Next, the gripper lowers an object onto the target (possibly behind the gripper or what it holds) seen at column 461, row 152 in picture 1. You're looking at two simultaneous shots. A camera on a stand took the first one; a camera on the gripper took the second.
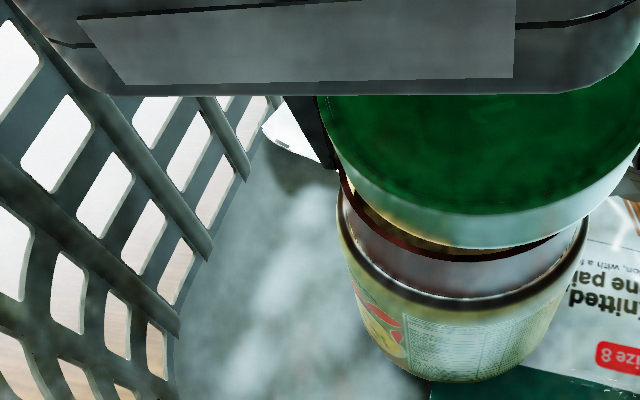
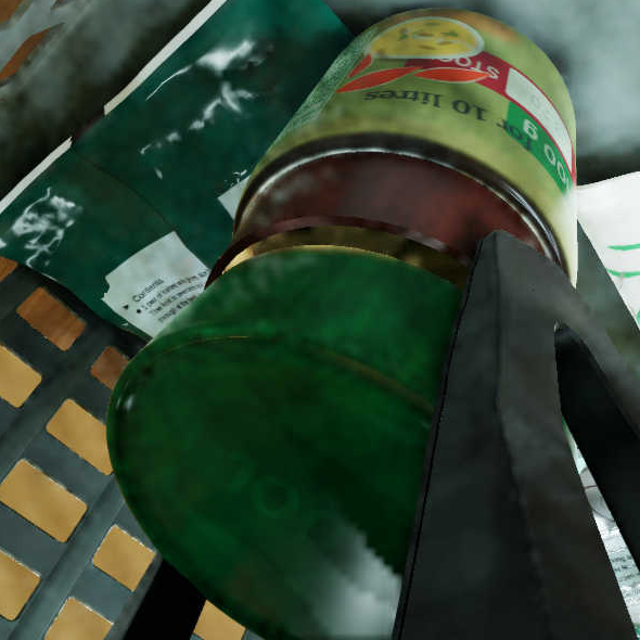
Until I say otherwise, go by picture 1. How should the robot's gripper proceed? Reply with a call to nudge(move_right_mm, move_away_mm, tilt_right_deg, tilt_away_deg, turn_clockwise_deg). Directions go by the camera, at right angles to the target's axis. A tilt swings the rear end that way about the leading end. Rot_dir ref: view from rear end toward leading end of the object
nudge(-3.0, -4.7, 3, 10, 0)
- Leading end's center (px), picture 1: (478, 111)
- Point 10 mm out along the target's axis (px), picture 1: (463, 124)
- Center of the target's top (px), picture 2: (367, 359)
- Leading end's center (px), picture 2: (362, 426)
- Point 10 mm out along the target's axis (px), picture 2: (351, 408)
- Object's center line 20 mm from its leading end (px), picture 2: (311, 528)
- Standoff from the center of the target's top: 0.0091 m
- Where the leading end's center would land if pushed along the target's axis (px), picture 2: (376, 382)
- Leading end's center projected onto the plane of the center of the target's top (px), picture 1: (475, 137)
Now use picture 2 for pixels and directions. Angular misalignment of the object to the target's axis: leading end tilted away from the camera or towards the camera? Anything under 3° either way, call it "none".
Away
